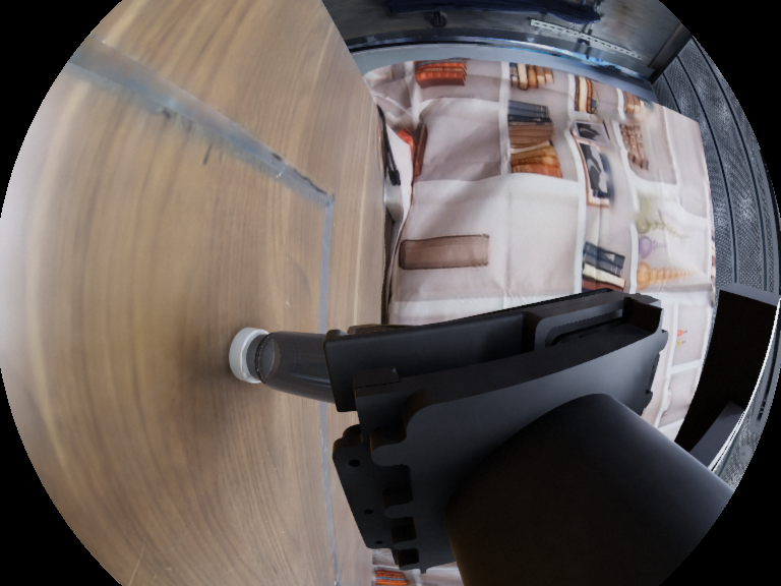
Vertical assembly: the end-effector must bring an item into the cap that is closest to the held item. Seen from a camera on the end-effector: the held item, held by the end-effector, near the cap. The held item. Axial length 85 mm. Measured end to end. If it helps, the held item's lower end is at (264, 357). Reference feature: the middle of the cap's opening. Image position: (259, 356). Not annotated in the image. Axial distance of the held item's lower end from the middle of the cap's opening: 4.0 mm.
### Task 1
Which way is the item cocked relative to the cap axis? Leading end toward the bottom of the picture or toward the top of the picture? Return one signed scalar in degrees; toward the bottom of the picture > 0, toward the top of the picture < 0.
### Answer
1.5

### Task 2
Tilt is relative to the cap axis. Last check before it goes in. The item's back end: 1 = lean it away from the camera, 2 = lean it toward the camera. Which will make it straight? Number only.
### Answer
1

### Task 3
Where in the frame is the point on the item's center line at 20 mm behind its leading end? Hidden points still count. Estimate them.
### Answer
(286, 361)

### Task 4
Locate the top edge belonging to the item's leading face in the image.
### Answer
(268, 334)

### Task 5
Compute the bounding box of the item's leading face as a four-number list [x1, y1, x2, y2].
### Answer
[246, 333, 280, 380]

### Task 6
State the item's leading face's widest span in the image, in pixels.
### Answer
47

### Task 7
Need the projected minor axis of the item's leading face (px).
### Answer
34

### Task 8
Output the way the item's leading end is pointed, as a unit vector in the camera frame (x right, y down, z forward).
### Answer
[-0.93, 0.02, 0.36]

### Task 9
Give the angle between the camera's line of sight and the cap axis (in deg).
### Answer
51.7

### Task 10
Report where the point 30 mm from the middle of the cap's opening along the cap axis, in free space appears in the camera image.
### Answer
(298, 365)

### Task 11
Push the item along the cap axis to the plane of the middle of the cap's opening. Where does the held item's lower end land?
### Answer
(259, 356)

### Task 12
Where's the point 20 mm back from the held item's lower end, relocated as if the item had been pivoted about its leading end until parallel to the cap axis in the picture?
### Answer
(289, 363)

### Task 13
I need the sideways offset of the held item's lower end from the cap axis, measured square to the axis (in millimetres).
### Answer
0
